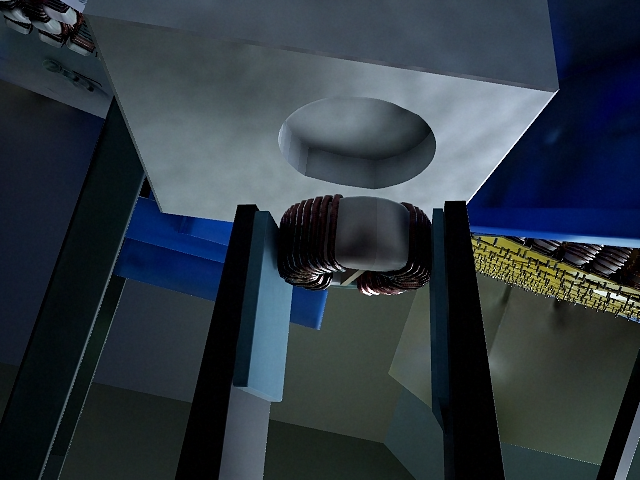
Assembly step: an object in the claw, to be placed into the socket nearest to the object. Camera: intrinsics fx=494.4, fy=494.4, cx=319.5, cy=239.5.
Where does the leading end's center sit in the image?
(355, 216)
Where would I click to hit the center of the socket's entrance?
(356, 149)
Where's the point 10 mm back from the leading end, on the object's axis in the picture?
(354, 255)
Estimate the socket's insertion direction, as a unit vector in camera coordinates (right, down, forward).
[0.10, -0.90, 0.42]
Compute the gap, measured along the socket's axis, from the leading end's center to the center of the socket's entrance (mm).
20 mm
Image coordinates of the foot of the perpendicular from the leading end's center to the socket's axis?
(350, 216)
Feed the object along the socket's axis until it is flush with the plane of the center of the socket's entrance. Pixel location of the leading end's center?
(360, 148)
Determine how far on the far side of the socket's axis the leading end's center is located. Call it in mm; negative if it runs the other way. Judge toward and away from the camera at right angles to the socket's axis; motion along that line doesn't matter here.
0
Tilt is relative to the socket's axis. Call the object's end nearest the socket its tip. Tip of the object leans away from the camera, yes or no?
No
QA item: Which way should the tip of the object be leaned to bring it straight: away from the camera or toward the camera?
The tip should be leaned 8° away from the camera.
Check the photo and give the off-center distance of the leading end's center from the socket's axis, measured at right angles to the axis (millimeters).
1 mm
